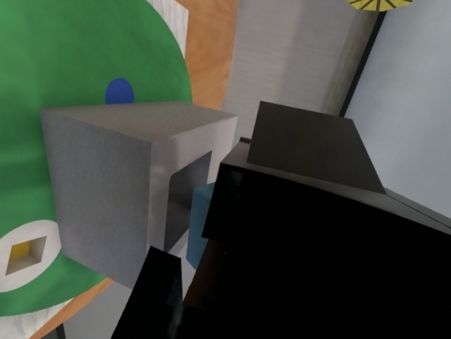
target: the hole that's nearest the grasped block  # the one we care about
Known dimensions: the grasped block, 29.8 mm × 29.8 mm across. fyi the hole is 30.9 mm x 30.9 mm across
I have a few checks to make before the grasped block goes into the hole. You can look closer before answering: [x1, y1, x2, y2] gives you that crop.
[100, 119, 320, 339]
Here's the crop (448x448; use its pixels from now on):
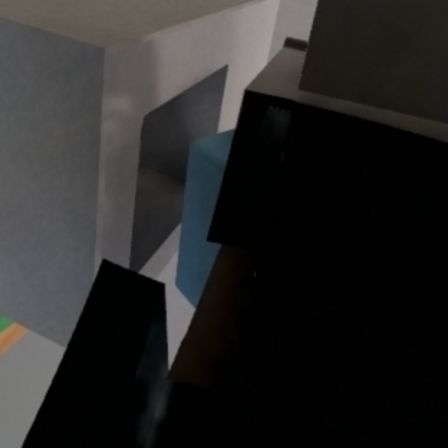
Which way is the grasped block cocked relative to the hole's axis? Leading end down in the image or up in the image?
up
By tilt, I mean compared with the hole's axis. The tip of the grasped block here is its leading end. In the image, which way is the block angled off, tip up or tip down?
Tip up
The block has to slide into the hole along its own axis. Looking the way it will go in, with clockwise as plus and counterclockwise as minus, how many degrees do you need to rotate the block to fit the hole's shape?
+3°
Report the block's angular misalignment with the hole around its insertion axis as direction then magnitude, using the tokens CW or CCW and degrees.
CCW 3
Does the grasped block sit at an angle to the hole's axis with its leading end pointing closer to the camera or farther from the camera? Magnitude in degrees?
farther, 22°
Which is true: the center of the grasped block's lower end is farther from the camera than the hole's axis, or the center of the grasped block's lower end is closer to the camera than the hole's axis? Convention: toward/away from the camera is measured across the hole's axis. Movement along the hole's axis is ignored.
farther
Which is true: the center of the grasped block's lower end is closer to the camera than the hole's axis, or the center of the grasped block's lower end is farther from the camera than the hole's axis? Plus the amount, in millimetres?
farther, 4.1 mm
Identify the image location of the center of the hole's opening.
[183, 163]
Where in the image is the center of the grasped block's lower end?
[246, 188]
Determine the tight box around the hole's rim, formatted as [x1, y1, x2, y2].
[127, 62, 229, 286]
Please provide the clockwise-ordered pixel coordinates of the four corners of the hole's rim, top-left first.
[142, 116], [229, 62], [207, 190], [127, 286]
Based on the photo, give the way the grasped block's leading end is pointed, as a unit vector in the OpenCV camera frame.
[-0.69, -0.41, 0.60]
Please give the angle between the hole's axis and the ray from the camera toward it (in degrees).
70°
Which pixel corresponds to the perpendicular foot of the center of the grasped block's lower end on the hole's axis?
[243, 184]
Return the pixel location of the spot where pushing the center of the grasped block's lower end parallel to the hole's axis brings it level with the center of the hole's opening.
[189, 167]
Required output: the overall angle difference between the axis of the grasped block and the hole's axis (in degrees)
26°
